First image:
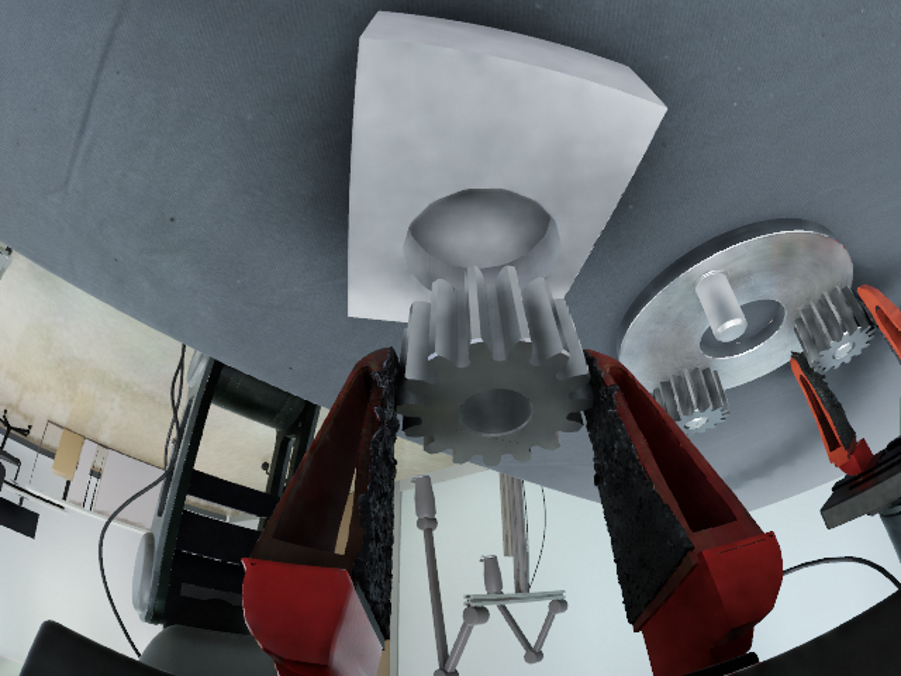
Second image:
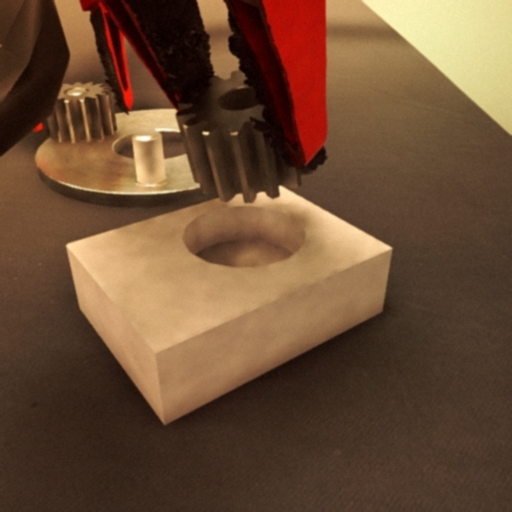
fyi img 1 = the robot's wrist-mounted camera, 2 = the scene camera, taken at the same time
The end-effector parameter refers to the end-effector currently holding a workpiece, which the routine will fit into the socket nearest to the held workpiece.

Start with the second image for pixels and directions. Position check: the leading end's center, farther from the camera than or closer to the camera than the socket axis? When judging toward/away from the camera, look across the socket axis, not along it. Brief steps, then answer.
The second image: leading end at (255, 165), socket at (244, 233)
The first image: leading end at (488, 335), socket at (482, 252)
Let g be the gap along the axis, d the offset away from the second image's camera, and s the offset to the right in the second image
s ≈ 3.9 mm
In the second image it looks 23.0 mm out along the axis: 0.87 g + 0.5 d - 0.01 s = 23.0
In the first image it looks -0.3 mm across the axis (right is positive): 0.61 d - 0.79 s = -0.3
Solving: g = 23.9 mm, d = 4.6 mm
So: Farther
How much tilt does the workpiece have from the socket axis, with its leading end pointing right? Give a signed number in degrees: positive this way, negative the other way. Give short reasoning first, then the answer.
Leading end at (255, 165)
20 mm back along its center line: (244, 112)
If it were straight, that would be at (255, 107)
The difference has a component of 10.3 px left
At about 3.15 px/mm, that's 10.3 / 3.15 = 3.3 mm
Its tail end leans asin(3.3 / 20) = 9° that way, so its leading end points right
So: 9
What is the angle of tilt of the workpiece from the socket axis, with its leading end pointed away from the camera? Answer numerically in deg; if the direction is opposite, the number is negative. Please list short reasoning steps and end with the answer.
Leading end at (255, 165)
20 mm back along its center line: (244, 112)
If it were straight, that would be at (255, 107)
The difference has a component of 3.4 px closer to the camera
At about 0.96 px/mm, that's 3.4 / 0.96 = 3.5 mm
Its tail end leans asin(3.5 / 20) = 10° that way, so its leading end points farther from the camera
So: 10
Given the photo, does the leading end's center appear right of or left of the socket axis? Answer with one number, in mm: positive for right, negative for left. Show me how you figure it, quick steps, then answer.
Leading end at (255, 165), socket at (244, 233)
Gap along the axis ≈ 23.9 mm
Pushed straight in, it lands at (255, 227)
Its miss has a component of 10.8 px right
Scale that way ≈ 2.78 px/mm
Offset = 10.8 / 2.78 = 3.9 mm
So: 3.9
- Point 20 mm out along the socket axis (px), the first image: (487, 308)
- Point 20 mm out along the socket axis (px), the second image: (243, 182)
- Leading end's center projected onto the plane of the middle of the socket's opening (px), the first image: (483, 267)
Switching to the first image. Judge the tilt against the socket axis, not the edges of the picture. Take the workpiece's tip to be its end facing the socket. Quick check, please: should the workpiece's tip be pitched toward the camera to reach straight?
Yes
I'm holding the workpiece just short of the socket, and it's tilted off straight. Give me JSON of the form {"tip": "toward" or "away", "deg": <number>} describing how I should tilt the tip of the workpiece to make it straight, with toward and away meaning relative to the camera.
{"tip": "toward", "deg": 14}
